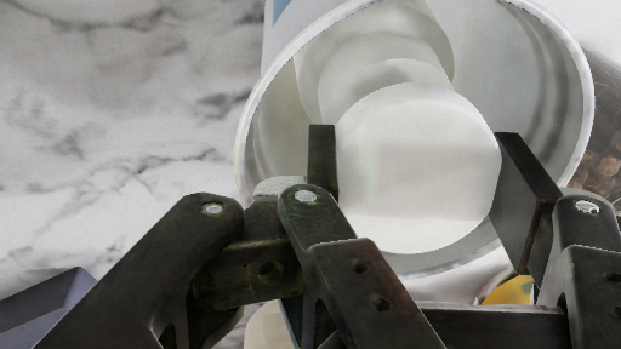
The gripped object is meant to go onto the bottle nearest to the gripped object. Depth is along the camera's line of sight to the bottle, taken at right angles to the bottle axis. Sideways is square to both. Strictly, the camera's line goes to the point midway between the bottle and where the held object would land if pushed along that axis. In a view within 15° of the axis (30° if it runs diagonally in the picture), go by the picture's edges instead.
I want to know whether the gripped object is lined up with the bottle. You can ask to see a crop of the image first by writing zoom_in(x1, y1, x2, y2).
zoom_in(270, 20, 530, 280)
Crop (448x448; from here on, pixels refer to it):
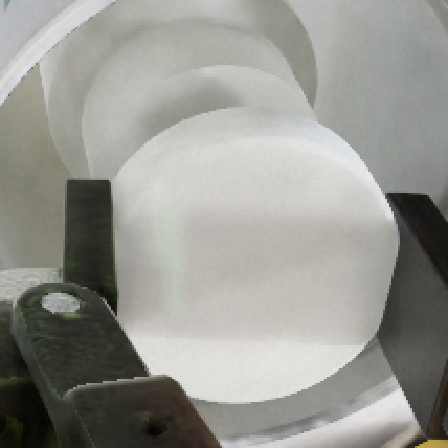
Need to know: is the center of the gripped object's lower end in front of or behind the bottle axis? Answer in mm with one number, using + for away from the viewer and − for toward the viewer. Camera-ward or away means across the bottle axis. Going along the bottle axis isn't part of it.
+2.9
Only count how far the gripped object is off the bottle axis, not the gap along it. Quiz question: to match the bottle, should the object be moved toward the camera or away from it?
Toward it
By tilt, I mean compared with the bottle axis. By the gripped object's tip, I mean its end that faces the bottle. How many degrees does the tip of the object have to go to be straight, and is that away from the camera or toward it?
12°, toward the camera
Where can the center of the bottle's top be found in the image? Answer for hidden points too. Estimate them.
[207, 170]
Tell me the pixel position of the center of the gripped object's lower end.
[236, 242]
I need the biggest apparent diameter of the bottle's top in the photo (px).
235 px
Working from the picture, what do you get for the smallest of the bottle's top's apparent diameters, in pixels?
186 px
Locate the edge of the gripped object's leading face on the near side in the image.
[189, 116]
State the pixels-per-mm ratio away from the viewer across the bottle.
4.6
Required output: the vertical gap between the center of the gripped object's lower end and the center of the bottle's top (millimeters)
17.5 mm
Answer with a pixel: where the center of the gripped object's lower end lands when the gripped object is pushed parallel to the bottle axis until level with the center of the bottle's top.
[213, 182]
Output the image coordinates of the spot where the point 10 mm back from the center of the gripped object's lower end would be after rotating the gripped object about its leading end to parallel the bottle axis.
[251, 281]
